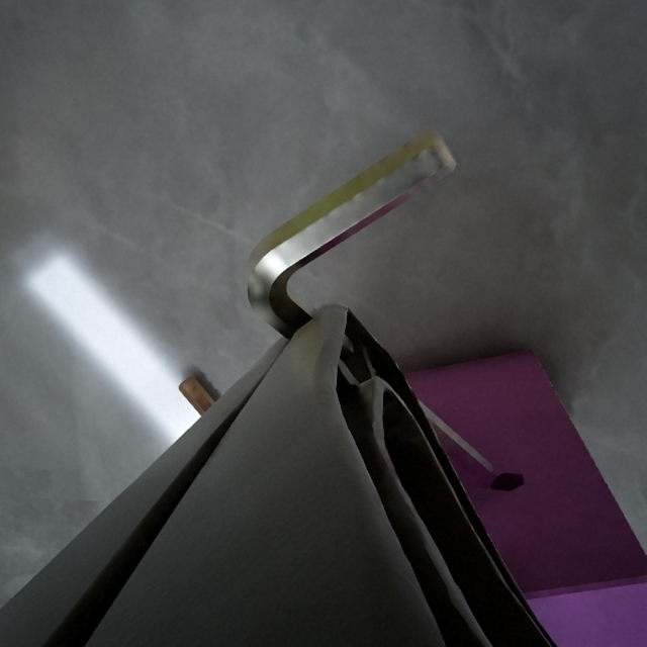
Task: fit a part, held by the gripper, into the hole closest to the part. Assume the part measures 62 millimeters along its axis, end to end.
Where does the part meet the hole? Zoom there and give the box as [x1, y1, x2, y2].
[360, 310, 620, 570]
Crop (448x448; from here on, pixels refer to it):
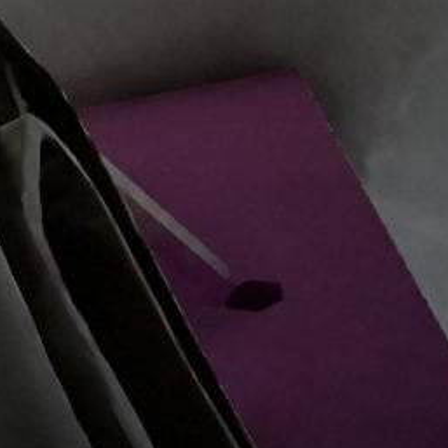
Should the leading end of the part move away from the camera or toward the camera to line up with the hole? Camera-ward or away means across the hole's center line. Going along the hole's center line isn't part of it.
away
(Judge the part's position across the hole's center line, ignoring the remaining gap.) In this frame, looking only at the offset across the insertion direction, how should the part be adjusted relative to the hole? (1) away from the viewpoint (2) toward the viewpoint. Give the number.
1
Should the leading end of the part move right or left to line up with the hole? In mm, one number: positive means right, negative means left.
3.4
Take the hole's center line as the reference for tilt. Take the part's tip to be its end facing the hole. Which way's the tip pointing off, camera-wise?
Away from the camera.
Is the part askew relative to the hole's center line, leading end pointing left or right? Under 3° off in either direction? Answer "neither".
right
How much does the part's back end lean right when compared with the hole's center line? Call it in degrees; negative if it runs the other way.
-17
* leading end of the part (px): [214, 288]
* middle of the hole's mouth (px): [253, 295]
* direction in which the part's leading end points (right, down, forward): [0.53, 0.48, 0.70]
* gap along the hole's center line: 3.8 mm
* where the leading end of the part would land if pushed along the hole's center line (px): [221, 324]
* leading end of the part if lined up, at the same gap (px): [247, 259]
